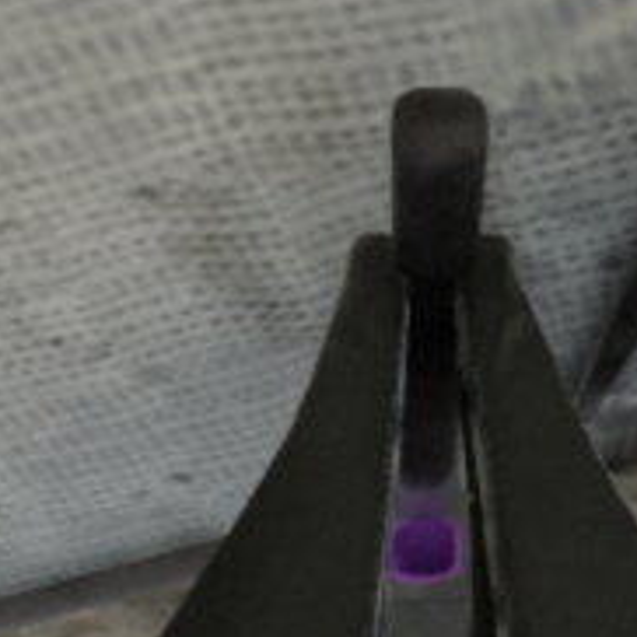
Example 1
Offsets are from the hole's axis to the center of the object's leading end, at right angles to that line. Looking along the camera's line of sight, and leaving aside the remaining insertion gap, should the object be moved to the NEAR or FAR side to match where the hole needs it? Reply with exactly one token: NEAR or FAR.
NEAR
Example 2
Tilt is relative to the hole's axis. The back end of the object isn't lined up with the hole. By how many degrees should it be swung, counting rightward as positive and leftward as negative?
-4°
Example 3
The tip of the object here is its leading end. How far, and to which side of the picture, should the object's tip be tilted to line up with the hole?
4° to the right
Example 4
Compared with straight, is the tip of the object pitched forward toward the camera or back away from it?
The tip is pitched back away from the camera.
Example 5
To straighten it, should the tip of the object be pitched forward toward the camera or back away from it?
The tip should be pitched forward toward the camera.
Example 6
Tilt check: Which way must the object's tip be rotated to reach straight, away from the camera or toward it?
The tip must be rotated 13° toward the camera.
